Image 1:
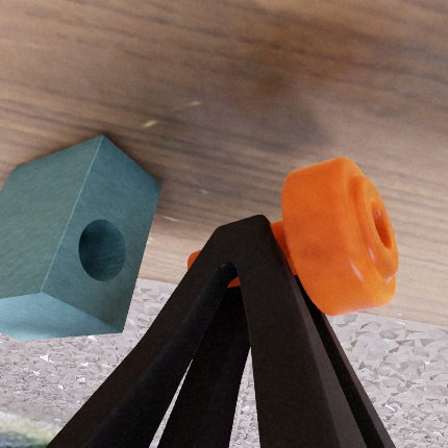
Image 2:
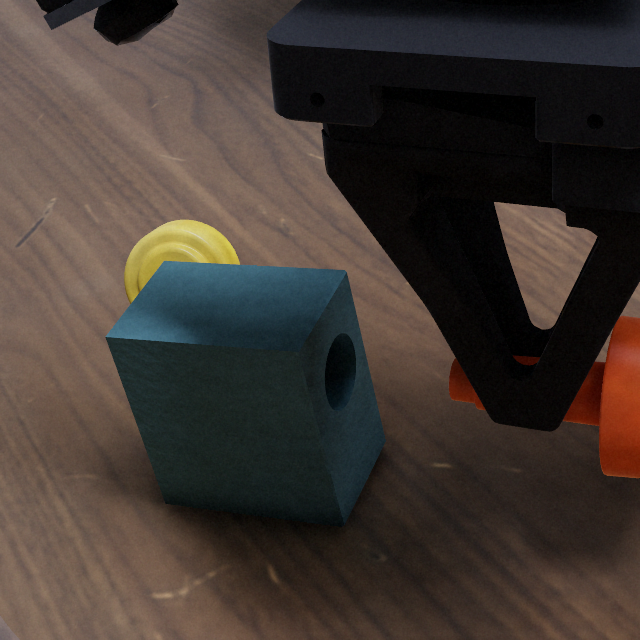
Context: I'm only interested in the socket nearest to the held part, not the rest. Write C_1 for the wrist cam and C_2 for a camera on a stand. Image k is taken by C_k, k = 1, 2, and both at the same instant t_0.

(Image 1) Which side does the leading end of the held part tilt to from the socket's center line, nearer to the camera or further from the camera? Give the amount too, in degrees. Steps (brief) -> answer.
If it were straight, the held part would be seen about 54° from end-on
It's seen about 54° from end-on
Its tail end leans 54 - 54 = 0°
Final answer: 0°
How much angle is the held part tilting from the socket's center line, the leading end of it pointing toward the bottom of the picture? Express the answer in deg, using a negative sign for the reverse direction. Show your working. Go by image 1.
Leading end at [197, 269]
50 mm back along its center line: [380, 223]
If it were straight, that would be at [385, 240]
The difference has a component of 17.7 px toward the top of the picture
At about 4.76 px/mm, that's 17.7 / 4.76 = 3.7 mm
Its tail end leans asin(3.7 / 50) = 4° that way, so its leading end points toward the bottom of the picture
Final answer: 4
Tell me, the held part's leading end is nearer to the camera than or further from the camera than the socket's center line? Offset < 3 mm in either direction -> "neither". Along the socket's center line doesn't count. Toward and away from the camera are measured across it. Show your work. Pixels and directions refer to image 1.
Image 1: leading end at [197, 269], socket at [103, 249]
Image 2: leading end at [454, 378], socket at [340, 372]
Let g be the gap along the axis, d the offset away from image 1's camera, and s the offset downward in image 1
s ≈ 10.1 mm
In image 1 it looks 23.0 mm out along the axis: 0.69 g + 0.73 d - 0.04 s = 23.0
In image 2 it looks 24.9 mm out along the axis: 0.92 g - 0.12 d - 0.37 s = 24.9
Solving: g = 31.4 mm, d = 2.3 mm
Final answer: neither
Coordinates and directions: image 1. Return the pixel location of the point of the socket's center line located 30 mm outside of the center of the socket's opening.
[182, 233]
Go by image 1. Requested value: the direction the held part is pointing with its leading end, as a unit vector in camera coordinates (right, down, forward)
[-0.83, 0.32, 0.46]
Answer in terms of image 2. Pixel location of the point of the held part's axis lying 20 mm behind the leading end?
[544, 388]
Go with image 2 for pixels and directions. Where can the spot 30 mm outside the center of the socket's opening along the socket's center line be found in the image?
[462, 382]
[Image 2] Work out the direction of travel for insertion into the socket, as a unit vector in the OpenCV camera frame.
[-0.91, -0.06, 0.41]
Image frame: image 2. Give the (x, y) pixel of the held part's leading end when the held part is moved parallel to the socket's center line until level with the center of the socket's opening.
[323, 367]
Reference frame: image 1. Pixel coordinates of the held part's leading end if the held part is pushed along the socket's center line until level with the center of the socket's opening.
[113, 282]
